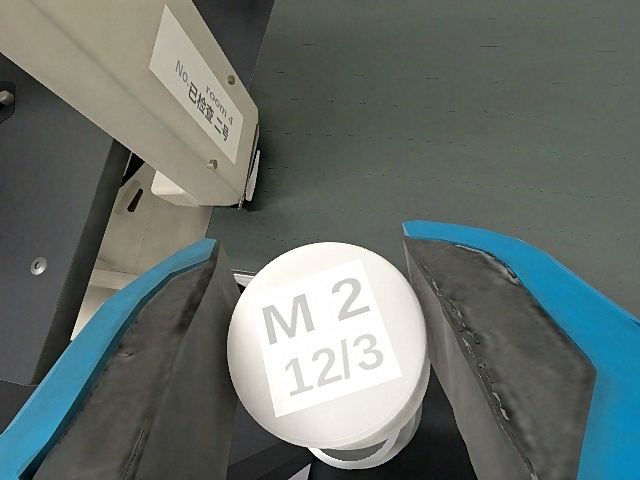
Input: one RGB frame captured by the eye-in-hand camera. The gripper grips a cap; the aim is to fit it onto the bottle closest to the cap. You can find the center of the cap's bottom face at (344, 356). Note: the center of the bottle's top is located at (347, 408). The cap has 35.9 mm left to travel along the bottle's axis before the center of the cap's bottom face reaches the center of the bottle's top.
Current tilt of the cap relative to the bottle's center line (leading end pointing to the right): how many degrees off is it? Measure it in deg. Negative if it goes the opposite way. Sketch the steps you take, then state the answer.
Leading end at (344, 356)
20 mm back along its center line: (328, 340)
If it were straight, that would be at (331, 352)
The difference has a component of 3.5 px to the left
At about 4.79 px/mm, that's 3.5 / 4.79 = 0.7 mm
Its rear end leans asin(0.7 / 20) = 2° that way, so its leading end points to the right
So: +2

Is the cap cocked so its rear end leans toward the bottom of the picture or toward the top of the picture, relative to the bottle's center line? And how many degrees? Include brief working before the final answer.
Leading end at (344, 356)
20 mm back along its center line: (328, 340)
If it were straight, that would be at (331, 352)
The difference has a component of 11.9 px toward the top of the picture
At about 5.01 px/mm, that's 11.9 / 5.01 = 2.4 mm
Its rear end leans asin(2.4 / 20) = 7° that way, so its leading end points toward the bottom of the picture
So: 7° up

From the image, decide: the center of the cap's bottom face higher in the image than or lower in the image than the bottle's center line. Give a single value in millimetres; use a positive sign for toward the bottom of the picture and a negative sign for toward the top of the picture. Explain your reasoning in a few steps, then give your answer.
Leading end at (344, 356), bottle at (347, 408)
Gap along the axis ≈ 35.9 mm
Pushed straight on, it lands at (359, 361)
Its miss has a component of 47.0 px toward the top of the picture
Scale that way ≈ 3.24 px/mm
Offset = 47.0 / 3.24 = 14.5 mm
So: -14.5

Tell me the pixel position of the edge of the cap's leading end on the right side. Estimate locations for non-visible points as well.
(429, 355)

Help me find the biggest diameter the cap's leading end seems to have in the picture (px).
171

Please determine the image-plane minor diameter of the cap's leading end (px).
164

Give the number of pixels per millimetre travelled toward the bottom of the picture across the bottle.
3.3

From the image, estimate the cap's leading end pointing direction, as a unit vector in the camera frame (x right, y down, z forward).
[0.22, 0.42, 0.88]
